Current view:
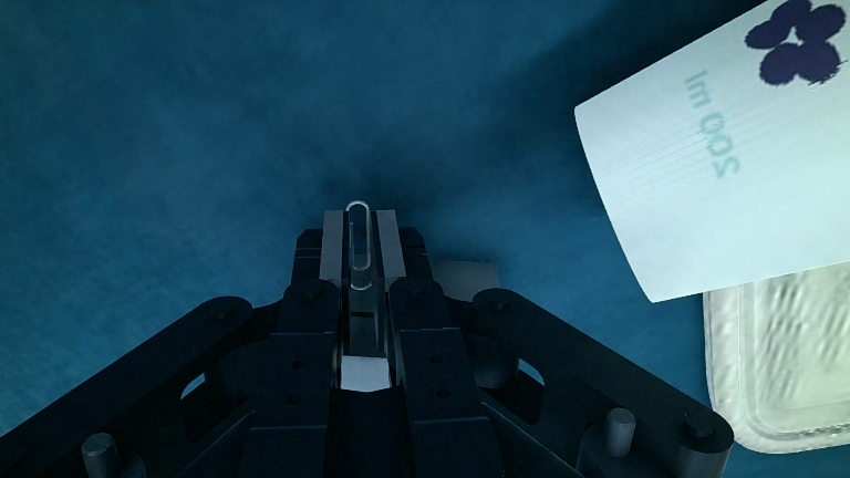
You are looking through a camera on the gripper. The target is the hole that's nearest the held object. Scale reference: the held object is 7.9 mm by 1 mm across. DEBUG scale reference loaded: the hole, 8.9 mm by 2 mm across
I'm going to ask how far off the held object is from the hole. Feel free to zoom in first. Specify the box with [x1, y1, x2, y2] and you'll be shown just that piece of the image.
[300, 180, 460, 340]
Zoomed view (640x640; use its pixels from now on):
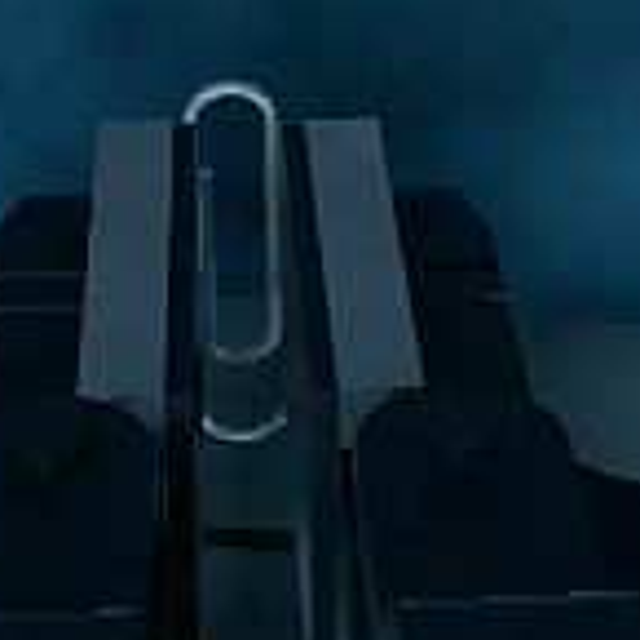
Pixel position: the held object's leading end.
[243, 439]
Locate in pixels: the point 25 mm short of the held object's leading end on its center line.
[238, 129]
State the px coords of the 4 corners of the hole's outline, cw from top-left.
[185, 524], [308, 532], [306, 552], [182, 544]
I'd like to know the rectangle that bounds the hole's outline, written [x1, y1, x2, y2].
[182, 524, 308, 552]
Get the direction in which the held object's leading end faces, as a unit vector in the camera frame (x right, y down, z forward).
[-0.03, 0.89, 0.46]
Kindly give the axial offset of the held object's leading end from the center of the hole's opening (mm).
2 mm
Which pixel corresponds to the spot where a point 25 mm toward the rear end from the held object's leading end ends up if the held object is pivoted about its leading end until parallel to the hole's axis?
[247, 168]
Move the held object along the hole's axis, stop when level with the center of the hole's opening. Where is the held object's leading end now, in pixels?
[242, 461]
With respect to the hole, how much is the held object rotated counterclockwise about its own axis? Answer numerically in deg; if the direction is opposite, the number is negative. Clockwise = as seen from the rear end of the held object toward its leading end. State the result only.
+8.2
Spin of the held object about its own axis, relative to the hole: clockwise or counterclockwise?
counterclockwise
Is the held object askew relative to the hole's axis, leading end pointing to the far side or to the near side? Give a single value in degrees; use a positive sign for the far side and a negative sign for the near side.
-11.7
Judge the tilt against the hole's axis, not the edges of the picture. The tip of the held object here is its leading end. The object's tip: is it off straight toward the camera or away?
Toward, by 11.7°.
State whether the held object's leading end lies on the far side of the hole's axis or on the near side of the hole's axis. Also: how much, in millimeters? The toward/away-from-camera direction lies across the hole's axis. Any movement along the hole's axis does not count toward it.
far side, 8 mm
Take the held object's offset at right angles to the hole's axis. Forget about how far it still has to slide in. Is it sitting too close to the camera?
No
